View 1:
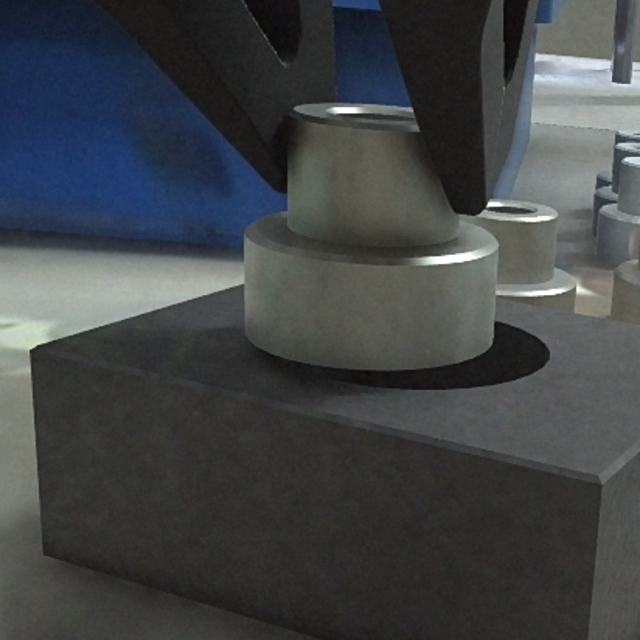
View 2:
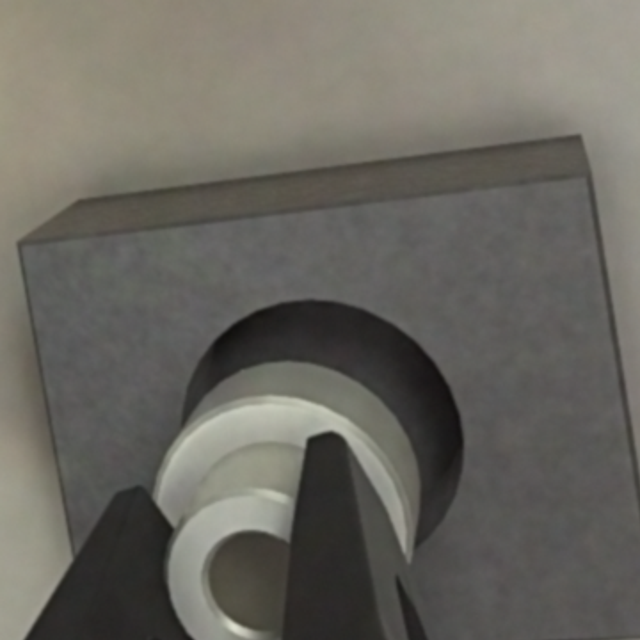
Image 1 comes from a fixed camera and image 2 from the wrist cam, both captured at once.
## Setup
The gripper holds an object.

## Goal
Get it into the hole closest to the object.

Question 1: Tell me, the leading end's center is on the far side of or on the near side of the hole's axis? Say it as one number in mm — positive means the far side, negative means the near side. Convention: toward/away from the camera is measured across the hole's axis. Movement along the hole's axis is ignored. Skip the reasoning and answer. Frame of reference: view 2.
5.3
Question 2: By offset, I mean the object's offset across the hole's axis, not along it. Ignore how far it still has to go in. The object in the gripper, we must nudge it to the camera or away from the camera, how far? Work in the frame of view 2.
To the camera, 5.3 mm.
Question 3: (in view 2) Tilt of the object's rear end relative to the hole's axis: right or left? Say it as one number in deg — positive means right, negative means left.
0
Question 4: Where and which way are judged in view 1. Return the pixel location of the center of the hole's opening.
(412, 345)
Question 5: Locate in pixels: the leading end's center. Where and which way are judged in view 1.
(371, 332)
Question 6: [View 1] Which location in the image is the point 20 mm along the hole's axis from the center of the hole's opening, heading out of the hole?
(418, 183)
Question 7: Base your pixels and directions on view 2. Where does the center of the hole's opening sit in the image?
(319, 438)
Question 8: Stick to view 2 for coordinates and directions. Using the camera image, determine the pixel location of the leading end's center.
(296, 481)
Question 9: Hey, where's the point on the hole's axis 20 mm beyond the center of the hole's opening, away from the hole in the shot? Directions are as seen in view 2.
(293, 509)
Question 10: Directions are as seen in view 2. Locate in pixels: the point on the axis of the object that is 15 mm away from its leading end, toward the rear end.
(275, 537)
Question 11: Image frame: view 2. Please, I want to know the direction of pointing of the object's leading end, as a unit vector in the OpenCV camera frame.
[0.23, -0.08, 0.97]
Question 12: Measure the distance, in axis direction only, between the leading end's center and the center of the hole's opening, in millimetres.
2.0
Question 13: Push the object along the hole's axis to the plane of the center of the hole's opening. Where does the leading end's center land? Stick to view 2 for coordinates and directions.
(298, 475)
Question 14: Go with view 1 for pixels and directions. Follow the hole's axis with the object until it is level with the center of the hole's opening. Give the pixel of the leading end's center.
(370, 348)
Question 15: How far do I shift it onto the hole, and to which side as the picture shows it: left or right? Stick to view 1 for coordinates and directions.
5.0 mm to the right
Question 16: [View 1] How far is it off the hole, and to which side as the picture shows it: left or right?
5.0 mm to the left
